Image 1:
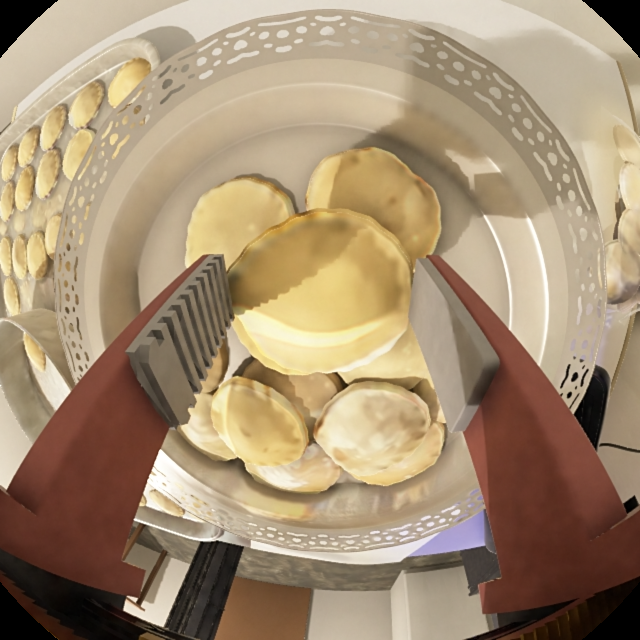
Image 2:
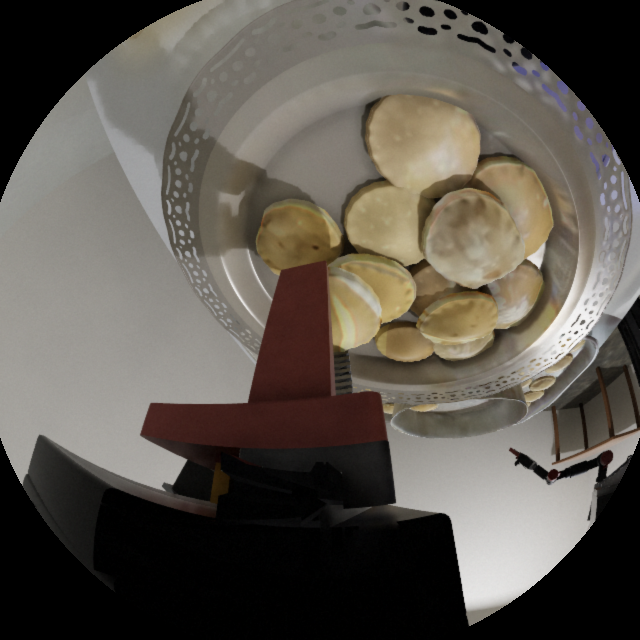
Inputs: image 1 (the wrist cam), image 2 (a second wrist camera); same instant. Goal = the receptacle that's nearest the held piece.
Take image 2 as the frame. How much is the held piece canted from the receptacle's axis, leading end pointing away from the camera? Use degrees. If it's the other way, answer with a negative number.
5
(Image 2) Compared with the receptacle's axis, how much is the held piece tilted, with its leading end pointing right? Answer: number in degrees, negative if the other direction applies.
-4
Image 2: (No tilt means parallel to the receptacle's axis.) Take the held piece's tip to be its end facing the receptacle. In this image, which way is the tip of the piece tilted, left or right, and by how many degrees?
Left, 4 degrees
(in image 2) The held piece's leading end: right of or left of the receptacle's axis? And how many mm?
left, 23 mm
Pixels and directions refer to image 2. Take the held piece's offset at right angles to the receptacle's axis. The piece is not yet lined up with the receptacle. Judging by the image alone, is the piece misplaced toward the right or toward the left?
Toward the left
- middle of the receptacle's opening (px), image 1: (307, 342)
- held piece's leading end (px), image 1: (319, 298)
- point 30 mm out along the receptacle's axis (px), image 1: (293, 381)
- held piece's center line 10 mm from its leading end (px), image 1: (317, 310)
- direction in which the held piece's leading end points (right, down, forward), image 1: [0.03, -0.39, 0.92]
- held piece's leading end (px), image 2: (332, 315)
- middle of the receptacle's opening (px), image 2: (381, 296)
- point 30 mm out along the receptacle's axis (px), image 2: (375, 341)
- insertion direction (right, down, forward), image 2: [0.25, -0.76, 0.60]
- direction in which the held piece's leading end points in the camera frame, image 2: [0.18, -0.72, 0.67]
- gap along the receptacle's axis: 20 mm
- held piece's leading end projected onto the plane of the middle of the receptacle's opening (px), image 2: (340, 287)
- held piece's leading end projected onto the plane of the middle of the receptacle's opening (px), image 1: (324, 285)
